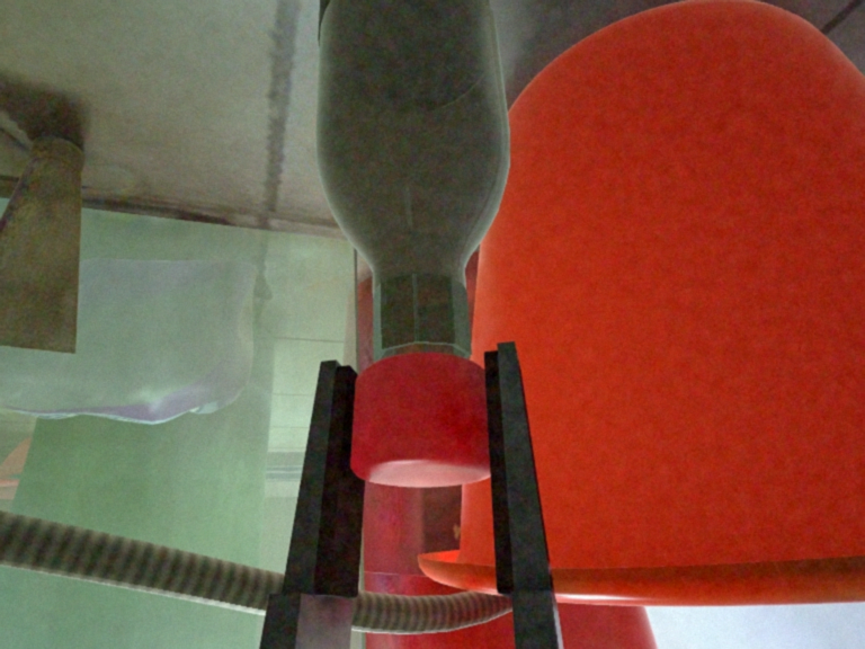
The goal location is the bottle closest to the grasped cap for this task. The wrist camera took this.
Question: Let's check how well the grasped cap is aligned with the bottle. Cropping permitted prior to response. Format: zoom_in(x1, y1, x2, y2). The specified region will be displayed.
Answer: zoom_in(220, 240, 510, 530)
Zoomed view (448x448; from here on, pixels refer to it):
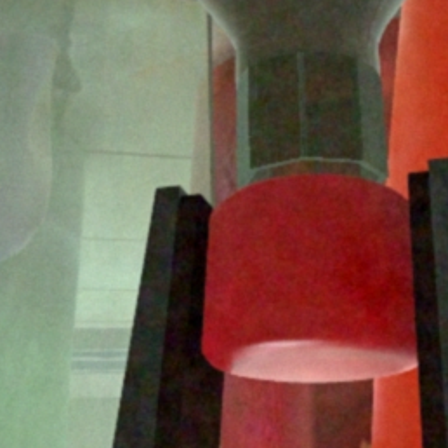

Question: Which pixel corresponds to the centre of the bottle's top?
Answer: [312, 182]

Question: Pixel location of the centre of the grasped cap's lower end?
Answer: [315, 210]

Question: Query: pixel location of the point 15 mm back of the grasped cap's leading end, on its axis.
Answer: [316, 310]

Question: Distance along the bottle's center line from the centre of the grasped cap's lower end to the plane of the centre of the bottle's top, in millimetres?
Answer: 9.4 mm

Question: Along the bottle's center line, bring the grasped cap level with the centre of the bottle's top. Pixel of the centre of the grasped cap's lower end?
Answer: [313, 151]

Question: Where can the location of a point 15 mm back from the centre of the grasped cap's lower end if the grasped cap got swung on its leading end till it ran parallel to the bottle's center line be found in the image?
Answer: [320, 311]

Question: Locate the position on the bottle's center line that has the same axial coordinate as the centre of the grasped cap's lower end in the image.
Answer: [315, 236]

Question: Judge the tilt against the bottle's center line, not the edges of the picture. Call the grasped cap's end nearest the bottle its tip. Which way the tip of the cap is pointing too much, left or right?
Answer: It points too much to the right.

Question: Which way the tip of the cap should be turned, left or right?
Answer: It should be turned to the left.

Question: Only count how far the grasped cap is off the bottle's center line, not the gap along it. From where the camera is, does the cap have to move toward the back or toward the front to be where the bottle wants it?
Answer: back

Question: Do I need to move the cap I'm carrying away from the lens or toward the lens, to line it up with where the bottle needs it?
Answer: I need to move it away from the lens.

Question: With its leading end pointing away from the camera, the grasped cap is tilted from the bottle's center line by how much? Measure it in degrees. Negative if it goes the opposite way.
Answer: 5

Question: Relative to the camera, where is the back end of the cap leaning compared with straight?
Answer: Toward the camera
